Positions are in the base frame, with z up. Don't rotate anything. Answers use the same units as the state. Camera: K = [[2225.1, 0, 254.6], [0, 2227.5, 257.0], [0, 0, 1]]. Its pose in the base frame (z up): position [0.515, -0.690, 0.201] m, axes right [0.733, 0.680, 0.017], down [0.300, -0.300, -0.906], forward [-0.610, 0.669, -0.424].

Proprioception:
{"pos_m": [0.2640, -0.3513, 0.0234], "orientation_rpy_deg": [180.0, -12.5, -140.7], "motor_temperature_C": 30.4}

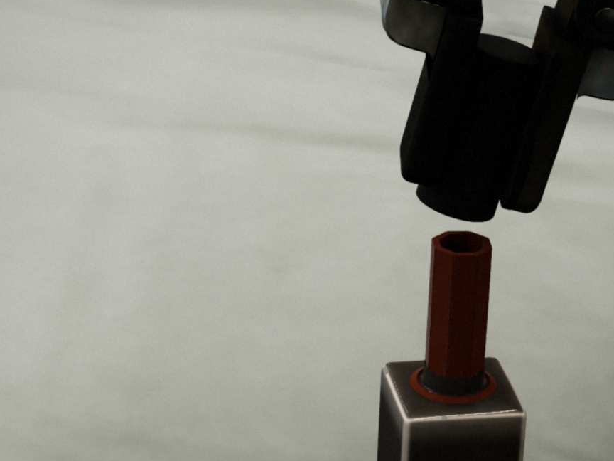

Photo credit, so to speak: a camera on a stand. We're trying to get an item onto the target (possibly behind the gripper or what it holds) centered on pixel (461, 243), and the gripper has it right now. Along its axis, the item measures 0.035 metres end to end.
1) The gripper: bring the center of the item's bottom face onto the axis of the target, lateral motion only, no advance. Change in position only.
[0.0042, -0.0024, 0.0000]
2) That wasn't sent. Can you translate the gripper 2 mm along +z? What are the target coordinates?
[0.2640, -0.3513, 0.0254]
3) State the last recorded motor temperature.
30.4 C
